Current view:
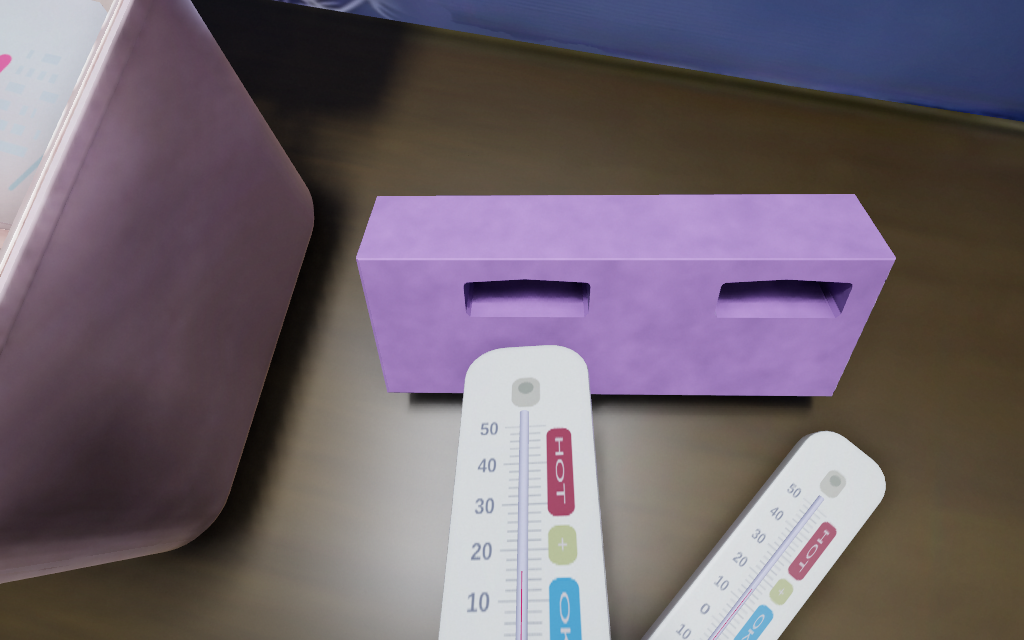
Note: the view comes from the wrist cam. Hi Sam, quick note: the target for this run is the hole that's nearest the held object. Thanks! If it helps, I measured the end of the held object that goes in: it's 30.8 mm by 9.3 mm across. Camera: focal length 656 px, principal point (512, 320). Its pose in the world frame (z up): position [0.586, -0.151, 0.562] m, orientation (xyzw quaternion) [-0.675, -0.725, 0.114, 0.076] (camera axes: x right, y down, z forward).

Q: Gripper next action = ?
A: Twist the held object 5 degrees clockwise, as seen from its rear end. Then push it straight in.
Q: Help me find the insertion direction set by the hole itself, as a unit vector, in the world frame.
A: [-0.85, -0.05, -0.53]
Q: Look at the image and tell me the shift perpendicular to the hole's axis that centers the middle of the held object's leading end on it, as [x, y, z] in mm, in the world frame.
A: [-0.2, -0.6, 0.4]
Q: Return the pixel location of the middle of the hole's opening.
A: (526, 298)
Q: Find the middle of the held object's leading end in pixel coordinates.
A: (527, 356)
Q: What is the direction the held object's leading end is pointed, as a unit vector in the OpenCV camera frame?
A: [0.02, -0.68, 0.73]
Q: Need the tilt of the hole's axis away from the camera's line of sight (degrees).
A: 41 degrees
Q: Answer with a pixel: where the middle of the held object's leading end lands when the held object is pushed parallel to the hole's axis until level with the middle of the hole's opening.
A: (529, 299)
